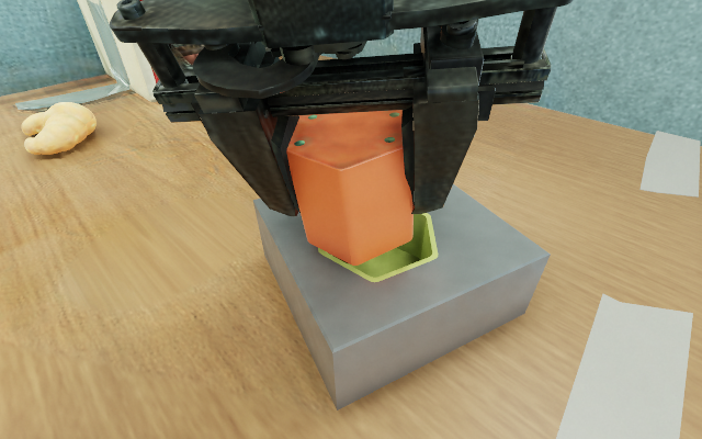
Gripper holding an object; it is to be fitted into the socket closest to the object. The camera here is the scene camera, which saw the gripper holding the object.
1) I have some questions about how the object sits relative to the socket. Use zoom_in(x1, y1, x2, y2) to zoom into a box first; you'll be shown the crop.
zoom_in(210, 70, 510, 370)
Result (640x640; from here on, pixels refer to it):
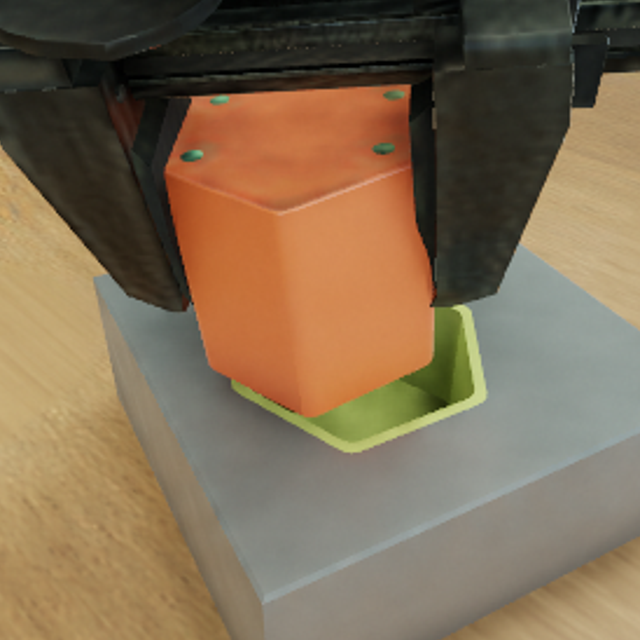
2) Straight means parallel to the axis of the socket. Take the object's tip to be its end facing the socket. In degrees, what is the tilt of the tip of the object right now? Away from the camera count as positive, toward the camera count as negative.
+4°
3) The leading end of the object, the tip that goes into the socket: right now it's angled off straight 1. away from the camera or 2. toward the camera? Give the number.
1
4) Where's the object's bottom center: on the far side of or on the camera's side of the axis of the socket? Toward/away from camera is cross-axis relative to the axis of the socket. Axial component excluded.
Far side
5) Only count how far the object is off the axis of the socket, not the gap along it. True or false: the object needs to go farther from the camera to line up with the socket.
False
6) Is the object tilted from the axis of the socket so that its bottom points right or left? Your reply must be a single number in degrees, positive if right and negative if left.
5
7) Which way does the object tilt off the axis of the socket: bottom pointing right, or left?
Right
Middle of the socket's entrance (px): [355, 348]
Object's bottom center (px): [319, 323]
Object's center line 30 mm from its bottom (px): [302, 177]
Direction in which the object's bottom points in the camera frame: [0.10, 0.74, 0.66]
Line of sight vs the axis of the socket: 50°
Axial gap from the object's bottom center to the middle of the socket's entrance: 4.1 mm
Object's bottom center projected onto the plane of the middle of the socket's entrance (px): [319, 340]
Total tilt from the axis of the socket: 7°
